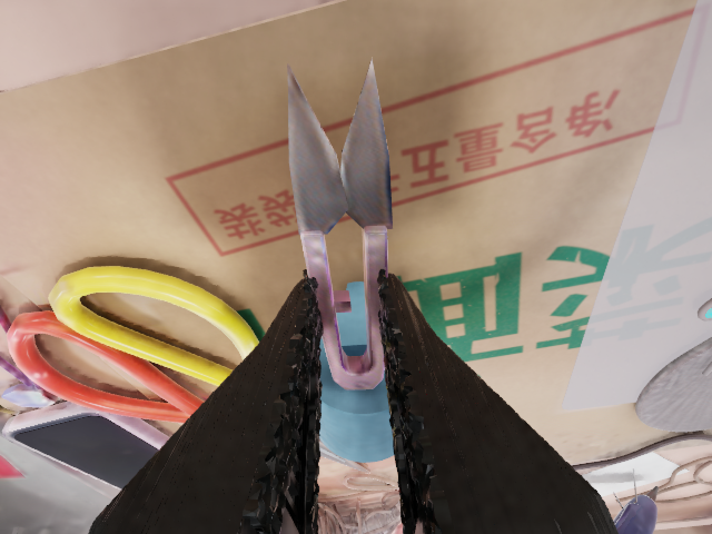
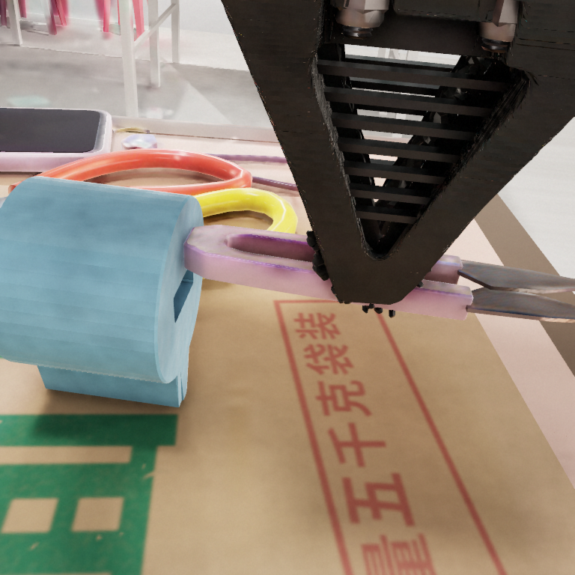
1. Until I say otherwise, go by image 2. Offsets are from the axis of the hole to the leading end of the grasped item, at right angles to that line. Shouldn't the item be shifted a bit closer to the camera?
No
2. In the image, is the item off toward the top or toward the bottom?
Top
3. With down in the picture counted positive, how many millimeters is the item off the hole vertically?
-10.9 mm
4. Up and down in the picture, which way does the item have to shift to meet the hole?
Down
